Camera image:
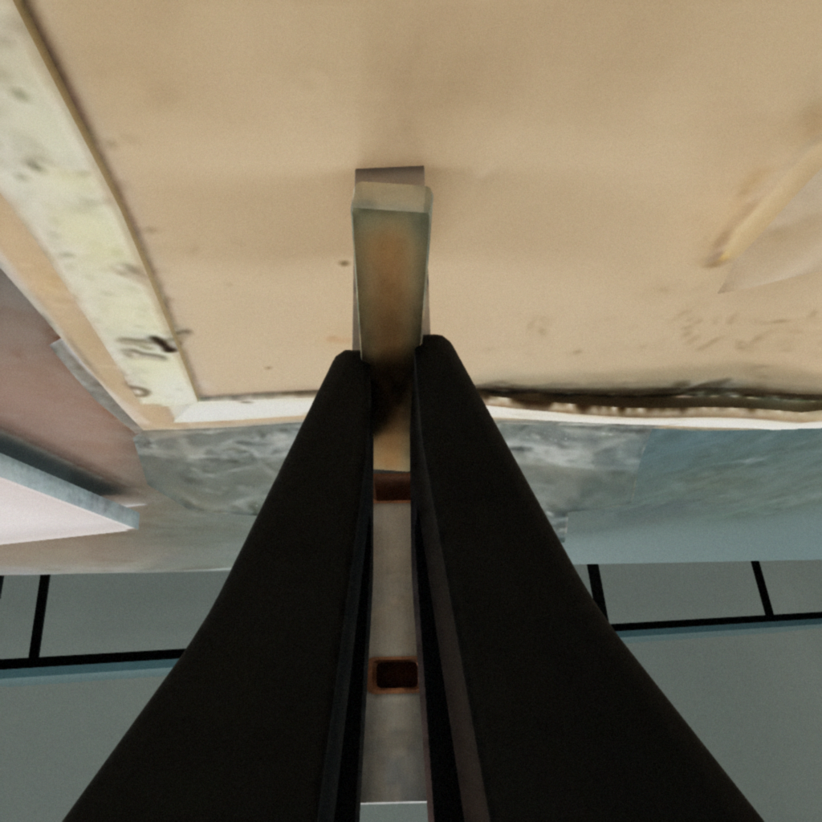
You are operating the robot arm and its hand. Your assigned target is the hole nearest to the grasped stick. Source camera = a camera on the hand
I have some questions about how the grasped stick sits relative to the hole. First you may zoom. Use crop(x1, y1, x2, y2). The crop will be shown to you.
crop(300, 300, 530, 530)
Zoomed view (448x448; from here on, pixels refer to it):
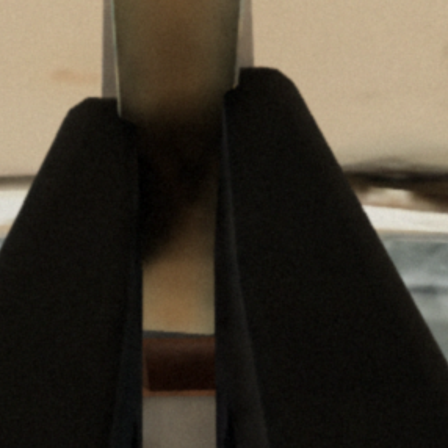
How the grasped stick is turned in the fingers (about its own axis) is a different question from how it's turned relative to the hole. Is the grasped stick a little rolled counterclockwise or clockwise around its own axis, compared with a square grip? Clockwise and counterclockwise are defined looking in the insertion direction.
Clockwise
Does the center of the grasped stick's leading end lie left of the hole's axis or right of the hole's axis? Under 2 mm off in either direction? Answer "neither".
neither
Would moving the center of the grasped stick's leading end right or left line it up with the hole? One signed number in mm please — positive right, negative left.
0
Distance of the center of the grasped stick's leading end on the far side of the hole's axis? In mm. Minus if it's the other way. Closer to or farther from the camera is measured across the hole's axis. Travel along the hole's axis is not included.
0
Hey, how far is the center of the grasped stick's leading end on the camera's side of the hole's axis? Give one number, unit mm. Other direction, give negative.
0
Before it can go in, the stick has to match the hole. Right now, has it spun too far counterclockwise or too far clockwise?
clockwise
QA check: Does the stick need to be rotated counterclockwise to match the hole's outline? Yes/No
Yes
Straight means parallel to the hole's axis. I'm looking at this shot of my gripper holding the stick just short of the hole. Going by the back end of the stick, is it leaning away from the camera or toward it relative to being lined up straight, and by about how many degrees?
Away from the camera, 7.0°
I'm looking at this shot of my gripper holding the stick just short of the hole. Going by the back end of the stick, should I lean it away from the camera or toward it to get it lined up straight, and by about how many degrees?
Toward the camera, 7.0°
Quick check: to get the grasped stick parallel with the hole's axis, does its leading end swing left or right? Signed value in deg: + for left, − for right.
-1.3
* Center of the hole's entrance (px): (183,366)
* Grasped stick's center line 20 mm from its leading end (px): (178,152)
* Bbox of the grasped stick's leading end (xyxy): [131, 291, 221, 338]
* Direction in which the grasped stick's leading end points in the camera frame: [-0.03, 0.49, 0.87]
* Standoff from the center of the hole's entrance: 12 mm
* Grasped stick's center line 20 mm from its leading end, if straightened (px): (171,194)
